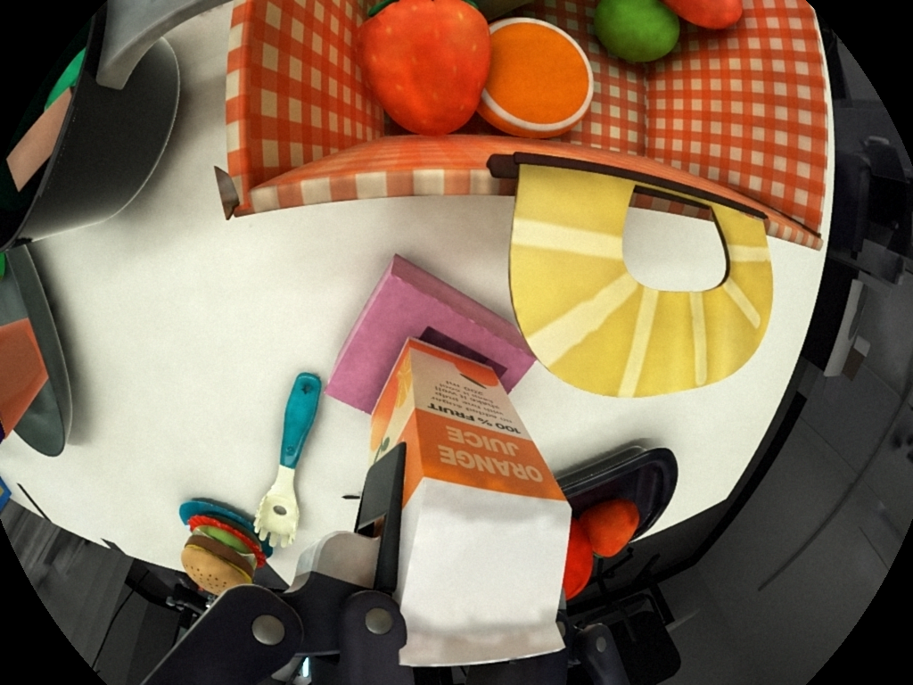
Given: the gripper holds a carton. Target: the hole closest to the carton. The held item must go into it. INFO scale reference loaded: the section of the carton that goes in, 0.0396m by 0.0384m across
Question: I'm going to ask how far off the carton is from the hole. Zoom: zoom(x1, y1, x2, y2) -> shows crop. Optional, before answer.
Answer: zoom(200, 125, 760, 685)
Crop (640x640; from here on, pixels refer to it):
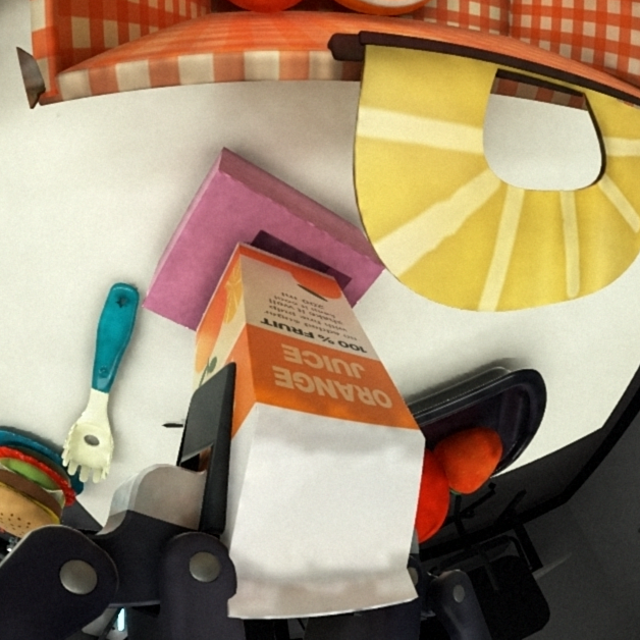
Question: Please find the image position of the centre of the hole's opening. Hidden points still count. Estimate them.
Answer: (277, 297)
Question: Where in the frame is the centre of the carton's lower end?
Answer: (264, 304)
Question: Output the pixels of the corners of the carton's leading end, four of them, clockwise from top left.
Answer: (237, 239), (334, 277), (287, 358), (196, 329)
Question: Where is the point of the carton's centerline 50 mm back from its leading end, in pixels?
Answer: (285, 402)
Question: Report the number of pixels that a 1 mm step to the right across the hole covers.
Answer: 2.7
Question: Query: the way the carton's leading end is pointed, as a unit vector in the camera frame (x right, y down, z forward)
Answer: [-0.17, -0.38, 0.91]
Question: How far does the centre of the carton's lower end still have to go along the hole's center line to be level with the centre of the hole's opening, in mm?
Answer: 3 mm
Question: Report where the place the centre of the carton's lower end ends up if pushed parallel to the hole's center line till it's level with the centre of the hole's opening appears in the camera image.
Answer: (263, 300)
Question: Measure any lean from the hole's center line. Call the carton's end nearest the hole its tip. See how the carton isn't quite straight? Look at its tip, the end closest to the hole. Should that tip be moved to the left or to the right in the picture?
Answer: Right
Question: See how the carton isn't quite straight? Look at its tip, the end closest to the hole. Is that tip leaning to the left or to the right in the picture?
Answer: Left
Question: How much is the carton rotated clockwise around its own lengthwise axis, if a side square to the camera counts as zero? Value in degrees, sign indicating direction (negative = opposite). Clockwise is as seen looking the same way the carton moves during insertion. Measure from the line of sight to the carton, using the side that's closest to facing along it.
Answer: +35
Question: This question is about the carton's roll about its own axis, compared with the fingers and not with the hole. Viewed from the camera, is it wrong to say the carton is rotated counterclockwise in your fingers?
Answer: No
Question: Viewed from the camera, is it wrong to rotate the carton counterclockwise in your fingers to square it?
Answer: Yes
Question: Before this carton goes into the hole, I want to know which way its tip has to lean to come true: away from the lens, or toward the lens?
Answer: Toward the lens
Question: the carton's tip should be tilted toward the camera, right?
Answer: yes
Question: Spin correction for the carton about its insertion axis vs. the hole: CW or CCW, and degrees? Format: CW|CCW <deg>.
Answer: CW 7
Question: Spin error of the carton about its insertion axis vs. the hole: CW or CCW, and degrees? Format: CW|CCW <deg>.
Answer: CCW 7
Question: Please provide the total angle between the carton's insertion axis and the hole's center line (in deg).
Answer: 5°
